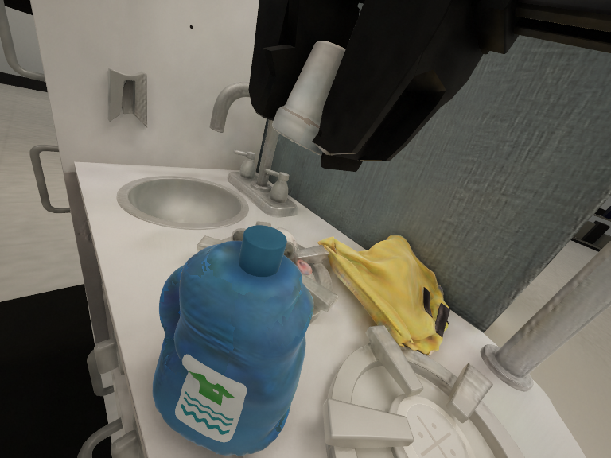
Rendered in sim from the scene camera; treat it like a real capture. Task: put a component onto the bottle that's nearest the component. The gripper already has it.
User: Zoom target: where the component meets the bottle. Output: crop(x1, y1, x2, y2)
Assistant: crop(210, 80, 390, 260)
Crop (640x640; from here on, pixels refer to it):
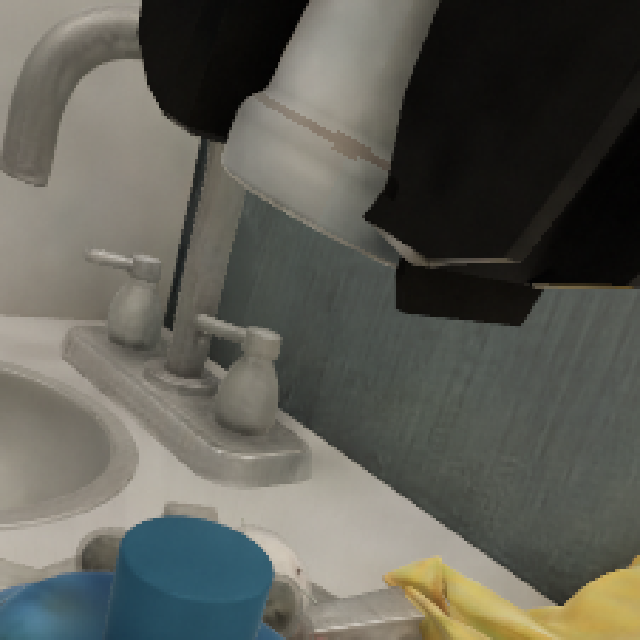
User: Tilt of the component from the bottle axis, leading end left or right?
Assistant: left
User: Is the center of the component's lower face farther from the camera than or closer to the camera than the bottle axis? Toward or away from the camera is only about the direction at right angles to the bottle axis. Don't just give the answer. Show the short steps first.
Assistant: Leading end at (351, 229), bottle at (199, 553)
Gap along the axis ≈ 32.6 mm
Pushed straight on, it lands at (260, 540)
Its miss has a component of 28.1 px farther from the camera
Scale that way ≈ 4.88 px/mm
Offset = 28.1 / 4.88 = 5.8 mm
Answer: farther
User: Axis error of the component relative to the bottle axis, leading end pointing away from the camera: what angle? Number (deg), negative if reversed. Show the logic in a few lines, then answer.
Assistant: If it were straight, the component would be seen about 83° from end-on
It's seen about 84° from end-on
Its top leans 84 - 83 = 1° farther from the camera, so its leading end points closer to the camera
Answer: -1
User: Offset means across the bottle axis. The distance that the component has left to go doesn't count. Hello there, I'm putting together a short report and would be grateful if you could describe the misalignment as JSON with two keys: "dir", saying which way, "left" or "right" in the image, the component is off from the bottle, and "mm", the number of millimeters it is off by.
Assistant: {"dir": "right", "mm": 5.6}
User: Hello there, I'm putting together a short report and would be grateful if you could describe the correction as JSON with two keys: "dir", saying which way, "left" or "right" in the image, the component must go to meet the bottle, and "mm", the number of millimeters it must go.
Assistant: {"dir": "left", "mm": 5.6}
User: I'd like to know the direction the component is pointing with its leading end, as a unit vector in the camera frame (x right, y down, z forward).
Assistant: [-0.43, 0.81, 0.41]
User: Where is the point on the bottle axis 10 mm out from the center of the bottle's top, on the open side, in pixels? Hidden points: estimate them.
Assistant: (222, 464)
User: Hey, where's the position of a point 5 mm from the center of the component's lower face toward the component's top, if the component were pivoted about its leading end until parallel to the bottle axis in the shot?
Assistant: (368, 170)
